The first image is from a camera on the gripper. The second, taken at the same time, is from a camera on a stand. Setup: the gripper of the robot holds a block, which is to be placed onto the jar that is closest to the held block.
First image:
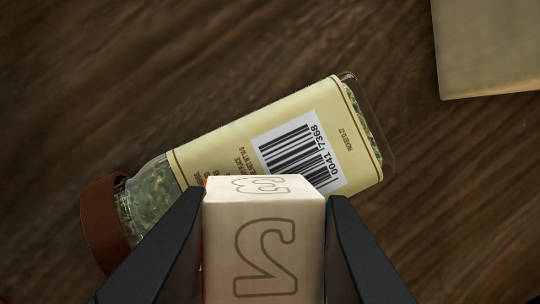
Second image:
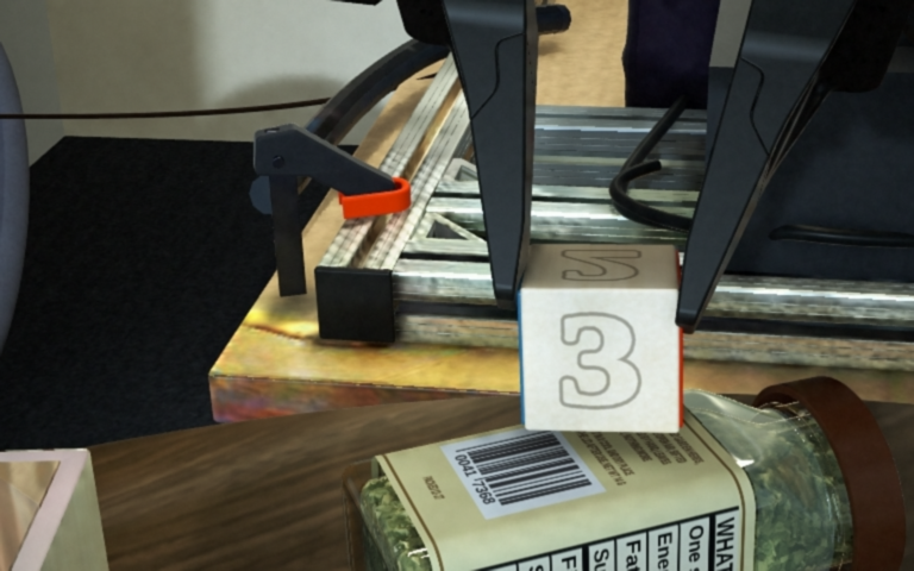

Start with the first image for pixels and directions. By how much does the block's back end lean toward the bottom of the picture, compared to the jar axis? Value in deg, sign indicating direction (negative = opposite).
+7
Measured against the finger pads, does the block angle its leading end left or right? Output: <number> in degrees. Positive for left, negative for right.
+6
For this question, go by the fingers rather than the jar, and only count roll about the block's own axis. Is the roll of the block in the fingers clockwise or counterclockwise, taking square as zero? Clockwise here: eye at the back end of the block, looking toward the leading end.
Counterclockwise
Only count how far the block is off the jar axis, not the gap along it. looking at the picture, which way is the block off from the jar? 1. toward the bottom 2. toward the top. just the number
1
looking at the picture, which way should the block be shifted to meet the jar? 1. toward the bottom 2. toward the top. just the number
2
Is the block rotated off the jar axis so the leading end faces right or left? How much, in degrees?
Left, 1 deg
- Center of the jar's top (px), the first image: [256, 176]
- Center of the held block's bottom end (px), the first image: [255, 219]
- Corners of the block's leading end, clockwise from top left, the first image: [205, 175], [303, 173], [302, 260], [207, 264]
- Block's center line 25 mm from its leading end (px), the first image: [261, 249]
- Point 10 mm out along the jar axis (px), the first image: [258, 178]
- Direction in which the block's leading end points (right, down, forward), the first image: [-0.11, -0.13, 0.99]
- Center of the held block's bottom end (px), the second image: [602, 403]
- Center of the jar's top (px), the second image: [597, 455]
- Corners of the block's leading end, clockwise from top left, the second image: [530, 375], [679, 377], [682, 434], [520, 431]
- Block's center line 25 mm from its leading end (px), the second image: [602, 287]
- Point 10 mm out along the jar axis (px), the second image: [597, 411]
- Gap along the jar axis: 4.1 mm
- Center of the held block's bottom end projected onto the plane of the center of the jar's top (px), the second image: [602, 421]
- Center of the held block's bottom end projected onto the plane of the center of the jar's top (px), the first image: [254, 216]
